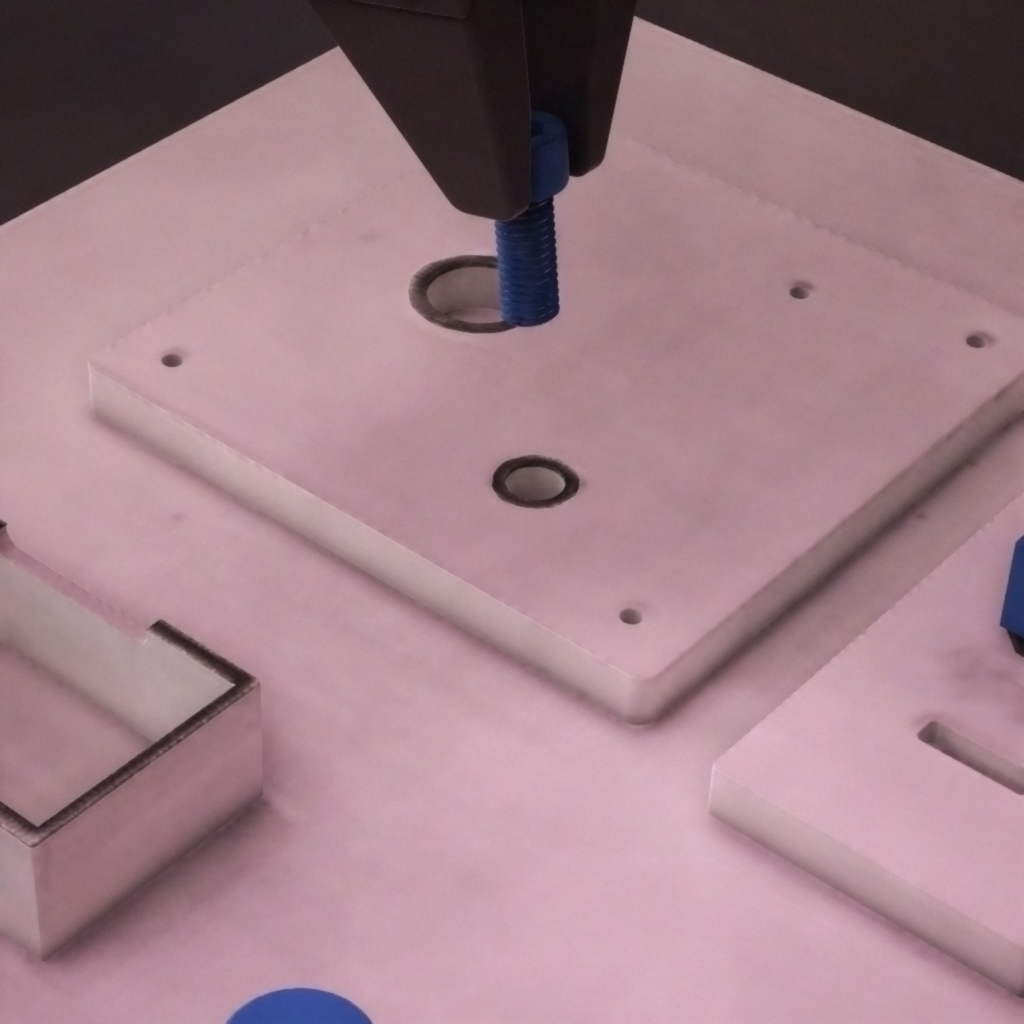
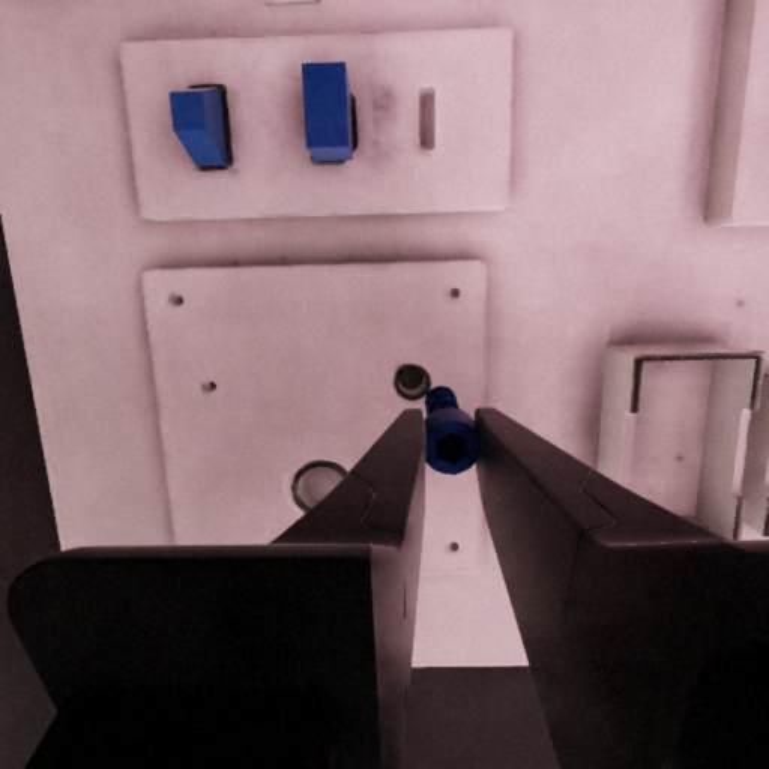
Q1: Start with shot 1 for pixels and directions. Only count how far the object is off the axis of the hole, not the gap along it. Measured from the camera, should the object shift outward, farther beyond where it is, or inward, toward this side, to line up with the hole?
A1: Outward

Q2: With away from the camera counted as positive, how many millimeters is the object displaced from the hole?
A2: -6.2 mm

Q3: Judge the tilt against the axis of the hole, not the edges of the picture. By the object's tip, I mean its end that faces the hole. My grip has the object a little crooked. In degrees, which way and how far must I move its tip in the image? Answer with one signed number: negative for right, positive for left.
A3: 6°

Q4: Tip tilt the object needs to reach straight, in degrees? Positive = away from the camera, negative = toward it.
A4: +5°

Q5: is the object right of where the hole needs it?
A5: no

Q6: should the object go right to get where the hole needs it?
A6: yes
